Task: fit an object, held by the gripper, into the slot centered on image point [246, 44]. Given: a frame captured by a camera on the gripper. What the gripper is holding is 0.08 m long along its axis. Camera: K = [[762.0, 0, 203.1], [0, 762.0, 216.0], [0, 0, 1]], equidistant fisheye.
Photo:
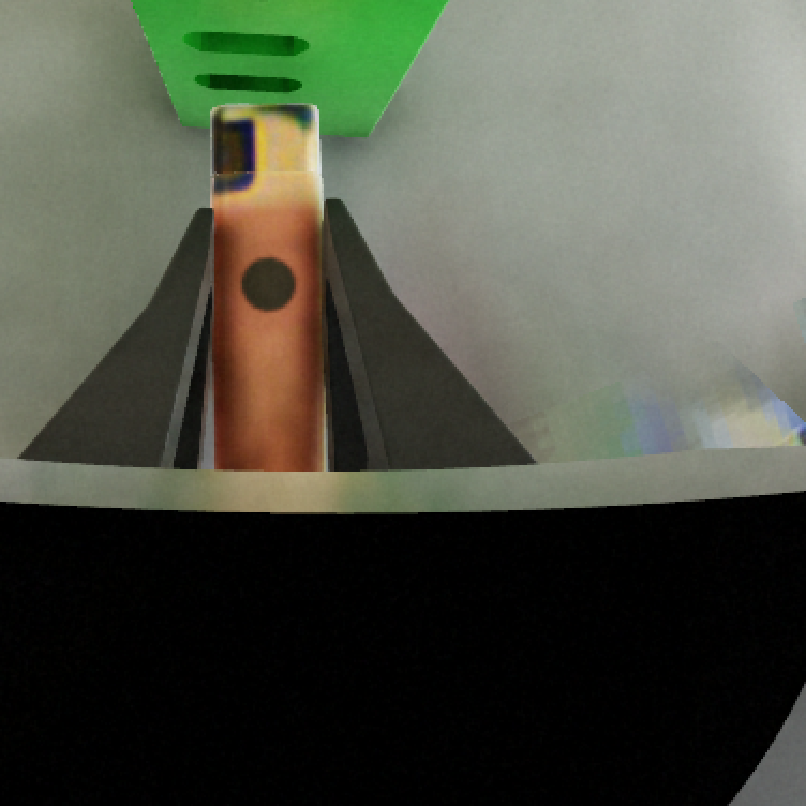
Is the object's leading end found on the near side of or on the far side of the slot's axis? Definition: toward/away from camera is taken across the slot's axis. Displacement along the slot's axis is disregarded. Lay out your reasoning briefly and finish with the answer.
Leading end at (264, 108), slot at (246, 44)
Gap along the axis ≈ 9.4 mm
Pushed straight in, it lands at (266, 65)
Its miss has a component of 19.8 px to the far side
Scale that way ≈ 1.63 px/mm
Offset = 19.8 / 1.63 = 12.1 mm
So: Far side

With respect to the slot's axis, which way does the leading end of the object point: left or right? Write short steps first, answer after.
Leading end at (264, 108)
50 mm back along its center line: (269, 351)
If it were straight, that would be at (248, 351)
The difference has a component of 21.1 px right
At about 4.97 px/mm, that's 21.1 / 4.97 = 4.2 mm
Its back end leans asin(4.2 / 50) = 5° that way, so its leading end points left
So: Left

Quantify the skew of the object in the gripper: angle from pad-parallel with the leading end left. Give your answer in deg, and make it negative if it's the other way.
2

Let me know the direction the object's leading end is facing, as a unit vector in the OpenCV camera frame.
[-0.01, -0.99, 0.11]

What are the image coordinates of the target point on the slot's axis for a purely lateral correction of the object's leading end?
(243, 89)

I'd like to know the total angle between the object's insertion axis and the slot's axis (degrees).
5
